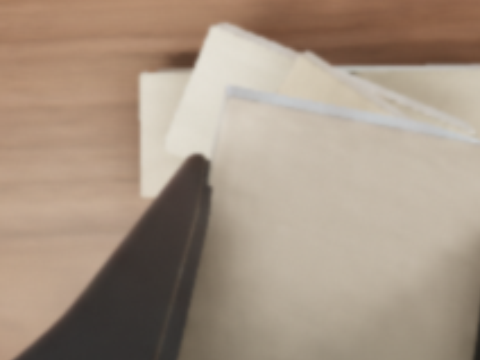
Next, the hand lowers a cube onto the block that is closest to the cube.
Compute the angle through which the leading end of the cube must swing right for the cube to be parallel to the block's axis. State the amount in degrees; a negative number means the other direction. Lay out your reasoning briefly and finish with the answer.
Leading end at (308, 204)
20 mm back along its center line: (332, 246)
If it were straight, that would be at (293, 256)
The difference has a component of 38.3 px right
At about 9.01 px/mm, that's 38.3 / 9.01 = 4.3 mm
Its back end leans asin(4.3 / 20) = 12° that way, so its leading end points left
=> +12
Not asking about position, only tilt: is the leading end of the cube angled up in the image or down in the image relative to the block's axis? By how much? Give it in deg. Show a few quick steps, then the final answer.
Leading end at (308, 204)
20 mm back along its center line: (332, 246)
If it were straight, that would be at (293, 256)
The difference has a component of 10.1 px up in the image
At about 9.12 px/mm, that's 10.1 / 9.12 = 1.1 mm
Its back end leans asin(1.1 / 20) = 3° that way, so its leading end points down in the image
=> down, 3 degrees
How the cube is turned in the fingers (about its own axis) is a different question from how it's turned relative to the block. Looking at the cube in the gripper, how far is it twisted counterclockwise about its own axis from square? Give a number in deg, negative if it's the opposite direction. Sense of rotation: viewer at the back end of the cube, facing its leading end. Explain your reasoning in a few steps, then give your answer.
Across its leading end, its midline runs from (202, 185) to (410, 222)
Square in the fingers, that would run from (201, 189) to (411, 218)
So it's rolled about 2° clockwise
=> -2
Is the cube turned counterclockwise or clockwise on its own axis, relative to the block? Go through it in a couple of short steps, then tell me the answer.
Across its leading end, its midline runs from (202, 185) to (410, 222)
Matched to the block, that would run from (218, 147) to (396, 259)
So it's rolled about 21° counterclockwise
=> counterclockwise
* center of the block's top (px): (321, 162)
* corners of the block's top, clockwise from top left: (299, 52), (431, 139), (344, 274), (213, 185)
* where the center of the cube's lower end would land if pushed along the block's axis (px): (321, 159)
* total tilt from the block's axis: 13 degrees
